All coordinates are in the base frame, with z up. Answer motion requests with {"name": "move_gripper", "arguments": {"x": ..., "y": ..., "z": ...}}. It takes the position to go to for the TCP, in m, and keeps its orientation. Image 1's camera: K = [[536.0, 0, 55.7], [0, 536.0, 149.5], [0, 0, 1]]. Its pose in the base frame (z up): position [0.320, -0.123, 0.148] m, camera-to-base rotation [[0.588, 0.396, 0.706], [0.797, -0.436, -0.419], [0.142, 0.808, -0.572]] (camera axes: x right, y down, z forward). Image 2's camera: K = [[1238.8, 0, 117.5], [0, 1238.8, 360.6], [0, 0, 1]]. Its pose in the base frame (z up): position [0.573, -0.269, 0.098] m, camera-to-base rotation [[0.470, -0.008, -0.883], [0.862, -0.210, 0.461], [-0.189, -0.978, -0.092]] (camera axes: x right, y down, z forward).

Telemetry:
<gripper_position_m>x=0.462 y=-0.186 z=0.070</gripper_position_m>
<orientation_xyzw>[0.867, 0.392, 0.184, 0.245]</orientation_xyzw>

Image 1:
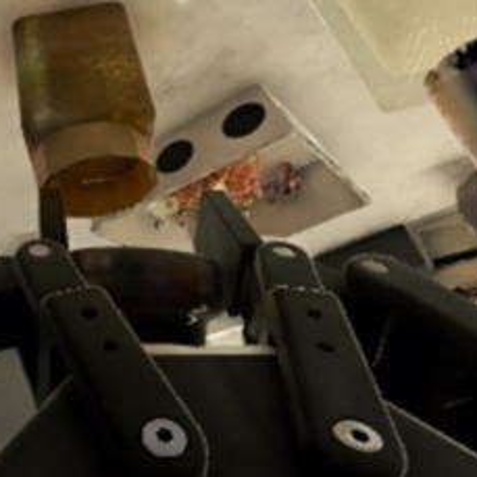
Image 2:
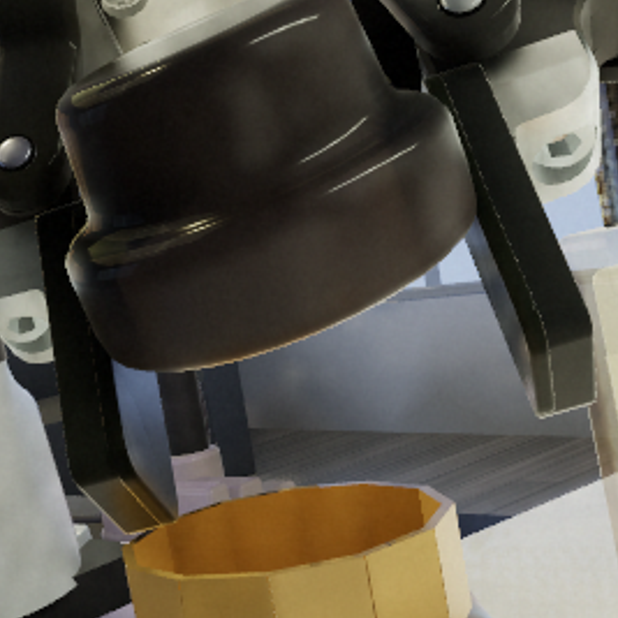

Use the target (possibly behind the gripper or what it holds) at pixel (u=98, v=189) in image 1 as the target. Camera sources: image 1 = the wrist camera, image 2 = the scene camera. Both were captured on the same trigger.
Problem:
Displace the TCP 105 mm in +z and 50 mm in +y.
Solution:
{"name": "move_gripper", "arguments": {"x": 0.462, "y": -0.136, "z": 0.175}}
